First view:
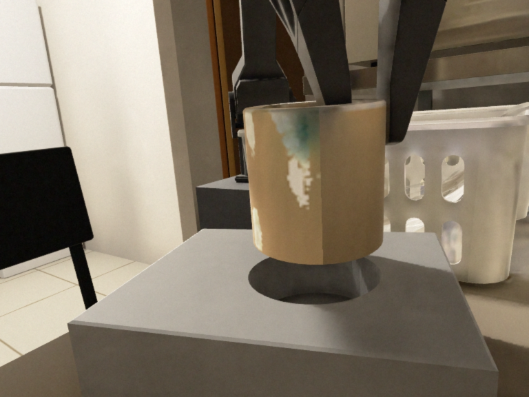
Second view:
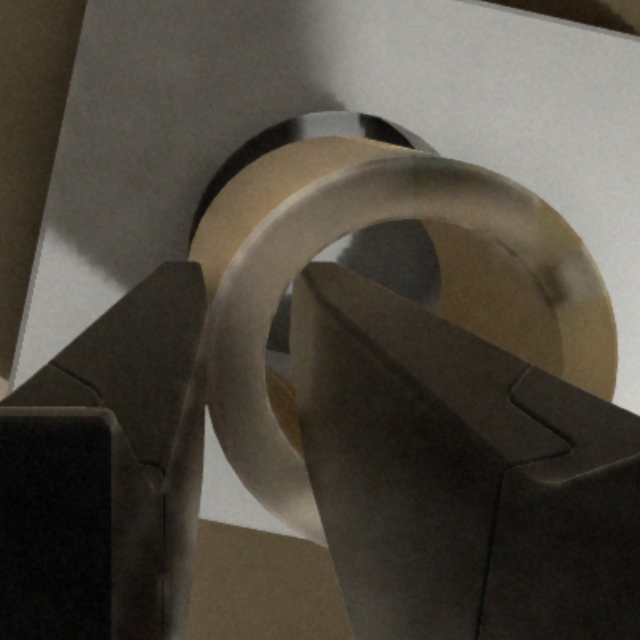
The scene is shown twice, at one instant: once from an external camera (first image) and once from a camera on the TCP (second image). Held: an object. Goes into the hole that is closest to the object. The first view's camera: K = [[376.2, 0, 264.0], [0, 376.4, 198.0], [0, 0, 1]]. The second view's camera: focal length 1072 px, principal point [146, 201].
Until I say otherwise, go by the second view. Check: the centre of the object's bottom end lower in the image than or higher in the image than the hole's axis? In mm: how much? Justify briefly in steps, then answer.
Leading end at [335, 286], hole at [332, 255]
Gap along the axis ≈ 11.5 mm
Pushed straight in, it lands at [320, 265]
Its miss has a component of 10.2 px down in the image
Scale that way ≈ 6.82 px/mm
Offset = 10.2 / 6.82 = 1.5 mm
So: Lower, 1.5 mm
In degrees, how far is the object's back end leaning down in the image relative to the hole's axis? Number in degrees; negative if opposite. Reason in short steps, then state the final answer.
Leading end at [335, 286]
10 mm back along its center line: [350, 301]
If it were straight, that would be at [351, 306]
The difference has a component of 5.1 px up in the image
At about 7.86 px/mm, that's 5.1 / 7.86 = 0.6 mm
Its back end leans asin(0.6 / 10) = 3° that way, so its leading end points down in the image
So: -3
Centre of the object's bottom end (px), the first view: [316, 235]
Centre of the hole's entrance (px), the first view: [313, 272]
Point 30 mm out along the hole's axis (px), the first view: [308, 178]
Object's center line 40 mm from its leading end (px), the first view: [312, 104]
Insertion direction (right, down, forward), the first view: [0.07, 0.97, 0.22]
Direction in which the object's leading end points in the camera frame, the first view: [0.07, 0.96, 0.28]
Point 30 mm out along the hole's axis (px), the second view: [381, 313]
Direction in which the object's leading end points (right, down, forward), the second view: [-0.01, -0.11, 0.99]
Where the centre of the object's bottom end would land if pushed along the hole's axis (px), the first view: [318, 270]
